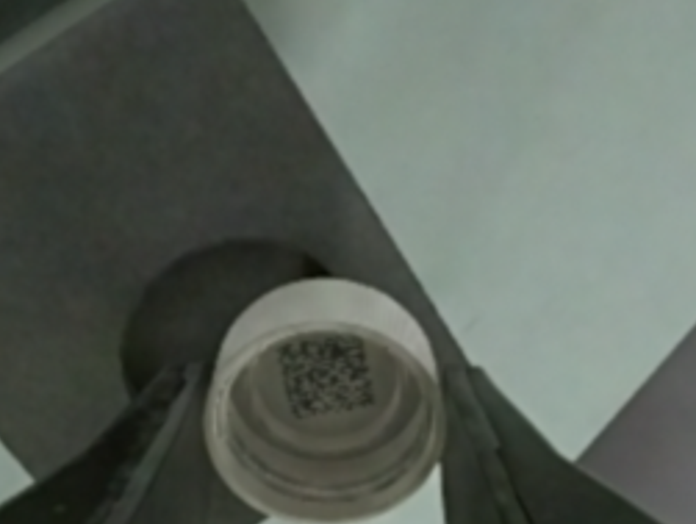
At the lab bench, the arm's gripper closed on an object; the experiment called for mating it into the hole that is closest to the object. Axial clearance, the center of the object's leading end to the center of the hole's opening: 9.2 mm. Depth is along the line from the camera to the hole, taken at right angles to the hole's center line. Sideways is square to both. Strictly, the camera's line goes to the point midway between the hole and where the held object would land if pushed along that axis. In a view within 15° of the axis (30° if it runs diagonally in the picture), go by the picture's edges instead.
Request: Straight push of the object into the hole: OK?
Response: No. Tilt the object's rear end 15 deg right, pivoting on its leading end. Move the object 9.4 mm left and 4.2 mm to the near side. Then guide it straight in.
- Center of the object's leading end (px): (326, 372)
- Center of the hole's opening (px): (240, 350)
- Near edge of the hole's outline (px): (190, 250)
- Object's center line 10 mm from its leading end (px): (324, 411)
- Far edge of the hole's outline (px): (286, 442)
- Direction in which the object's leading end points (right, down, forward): [0.03, -0.38, 0.93]
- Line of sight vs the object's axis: 30 deg
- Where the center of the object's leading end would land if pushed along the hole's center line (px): (311, 344)
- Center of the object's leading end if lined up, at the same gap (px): (251, 378)
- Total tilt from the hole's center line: 15 deg
